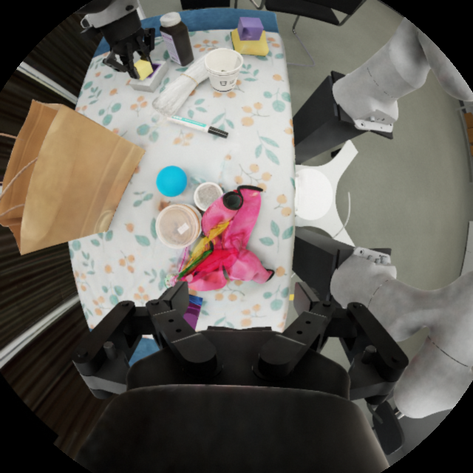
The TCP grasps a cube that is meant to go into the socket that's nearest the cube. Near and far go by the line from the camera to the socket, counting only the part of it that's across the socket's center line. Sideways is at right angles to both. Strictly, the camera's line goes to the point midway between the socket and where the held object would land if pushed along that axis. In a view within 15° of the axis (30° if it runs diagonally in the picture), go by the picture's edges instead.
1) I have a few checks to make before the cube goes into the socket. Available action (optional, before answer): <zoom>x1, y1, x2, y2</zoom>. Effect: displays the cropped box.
<zoom>100, 30, 200, 130</zoom>
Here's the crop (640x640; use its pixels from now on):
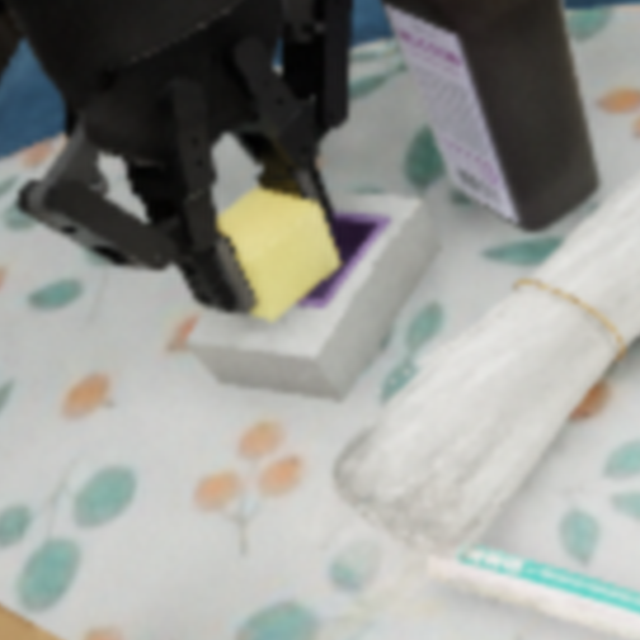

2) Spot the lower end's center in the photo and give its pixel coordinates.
(274,283)

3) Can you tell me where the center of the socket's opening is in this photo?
(308,256)

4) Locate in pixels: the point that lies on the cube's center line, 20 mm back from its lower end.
(262,247)

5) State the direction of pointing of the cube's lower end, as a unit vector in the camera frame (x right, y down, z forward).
[-0.14, 0.00, 0.99]

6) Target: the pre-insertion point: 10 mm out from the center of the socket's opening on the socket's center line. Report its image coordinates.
(300,241)

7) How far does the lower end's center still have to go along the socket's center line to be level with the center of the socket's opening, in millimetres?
Hard to tell at this size: about 0 to 42 mm. A closer look would settle it.

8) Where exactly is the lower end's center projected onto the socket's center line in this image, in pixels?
(305,250)

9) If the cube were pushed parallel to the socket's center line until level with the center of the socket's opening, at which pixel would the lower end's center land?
(278,289)

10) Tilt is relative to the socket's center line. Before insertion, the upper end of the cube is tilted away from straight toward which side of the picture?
Right

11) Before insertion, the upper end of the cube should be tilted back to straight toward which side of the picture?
Left

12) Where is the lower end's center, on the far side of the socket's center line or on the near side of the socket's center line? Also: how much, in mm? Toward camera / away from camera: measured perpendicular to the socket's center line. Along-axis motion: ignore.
Can't tell exactly from this view: probably between 10.0 mm to the near side and 3.0 mm to the far side. A closer look or another angle would help.

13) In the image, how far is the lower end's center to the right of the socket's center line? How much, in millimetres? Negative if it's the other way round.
-16.2

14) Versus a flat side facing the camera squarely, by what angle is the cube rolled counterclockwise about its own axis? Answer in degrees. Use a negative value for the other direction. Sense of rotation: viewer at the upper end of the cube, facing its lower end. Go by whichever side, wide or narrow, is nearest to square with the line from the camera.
34
